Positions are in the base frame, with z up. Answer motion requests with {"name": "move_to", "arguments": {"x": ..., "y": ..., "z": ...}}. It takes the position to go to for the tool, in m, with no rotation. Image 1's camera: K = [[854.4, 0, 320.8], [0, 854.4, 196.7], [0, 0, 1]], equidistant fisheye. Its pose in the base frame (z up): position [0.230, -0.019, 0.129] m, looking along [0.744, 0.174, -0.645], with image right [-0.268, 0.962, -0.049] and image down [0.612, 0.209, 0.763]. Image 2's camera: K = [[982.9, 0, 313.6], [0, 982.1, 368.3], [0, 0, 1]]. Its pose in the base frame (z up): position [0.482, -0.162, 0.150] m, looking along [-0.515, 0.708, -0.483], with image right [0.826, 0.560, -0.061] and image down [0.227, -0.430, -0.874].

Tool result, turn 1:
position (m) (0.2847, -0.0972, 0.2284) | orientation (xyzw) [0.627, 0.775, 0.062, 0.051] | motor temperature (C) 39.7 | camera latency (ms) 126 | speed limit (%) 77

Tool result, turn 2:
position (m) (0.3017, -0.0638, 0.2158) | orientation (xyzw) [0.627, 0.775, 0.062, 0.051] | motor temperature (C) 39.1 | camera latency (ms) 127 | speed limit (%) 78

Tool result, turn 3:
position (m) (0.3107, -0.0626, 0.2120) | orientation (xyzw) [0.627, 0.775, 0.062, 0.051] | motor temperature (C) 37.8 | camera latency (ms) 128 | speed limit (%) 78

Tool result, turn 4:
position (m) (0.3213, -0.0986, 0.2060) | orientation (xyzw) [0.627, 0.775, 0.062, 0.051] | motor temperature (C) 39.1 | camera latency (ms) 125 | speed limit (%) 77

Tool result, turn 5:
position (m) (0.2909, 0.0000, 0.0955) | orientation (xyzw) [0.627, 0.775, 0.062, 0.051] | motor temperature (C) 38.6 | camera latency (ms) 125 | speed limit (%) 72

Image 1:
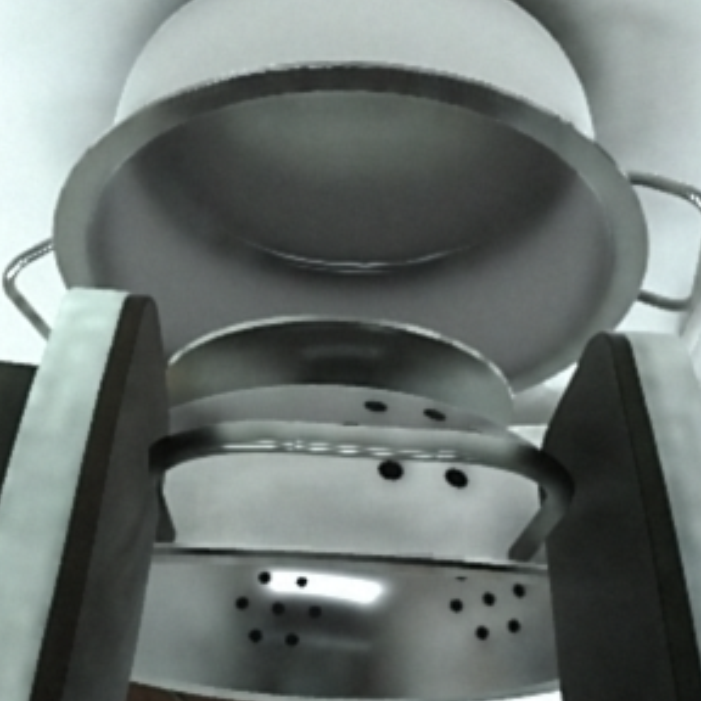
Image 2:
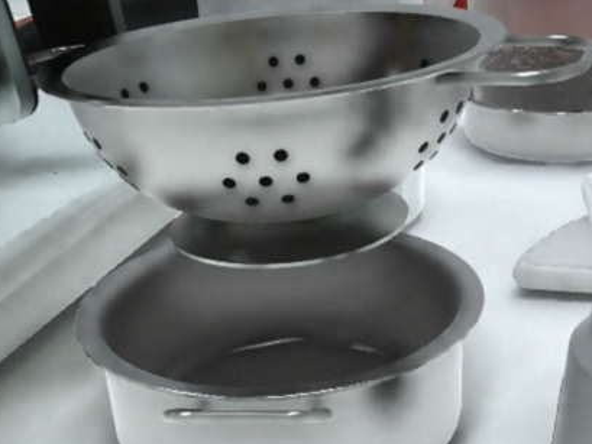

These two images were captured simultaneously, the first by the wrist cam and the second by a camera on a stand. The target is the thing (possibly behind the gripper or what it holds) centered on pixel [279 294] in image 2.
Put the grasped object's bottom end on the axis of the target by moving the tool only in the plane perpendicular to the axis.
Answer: {"name": "move_to", "arguments": {"x": 0.2861, "y": 0.0001, "z": 0.0955}}
